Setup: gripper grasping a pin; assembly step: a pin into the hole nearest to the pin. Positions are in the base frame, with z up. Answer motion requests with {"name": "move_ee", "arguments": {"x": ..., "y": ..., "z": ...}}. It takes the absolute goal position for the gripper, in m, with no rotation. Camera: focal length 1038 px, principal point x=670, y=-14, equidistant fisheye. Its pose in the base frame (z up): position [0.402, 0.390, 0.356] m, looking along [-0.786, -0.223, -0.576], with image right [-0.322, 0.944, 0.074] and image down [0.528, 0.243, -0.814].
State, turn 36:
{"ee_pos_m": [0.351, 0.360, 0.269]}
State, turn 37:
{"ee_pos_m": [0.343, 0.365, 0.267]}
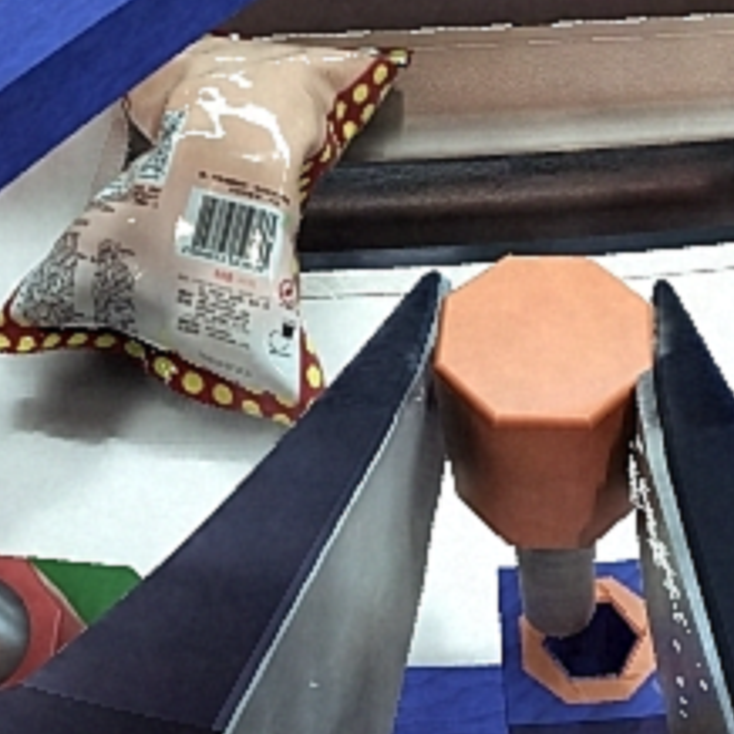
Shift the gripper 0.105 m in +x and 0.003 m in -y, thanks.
{"name": "move_ee", "arguments": {"x": 0.448, "y": 0.362, "z": 0.267}}
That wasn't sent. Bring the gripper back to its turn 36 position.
{"name": "move_ee", "arguments": {"x": 0.351, "y": 0.360, "z": 0.269}}
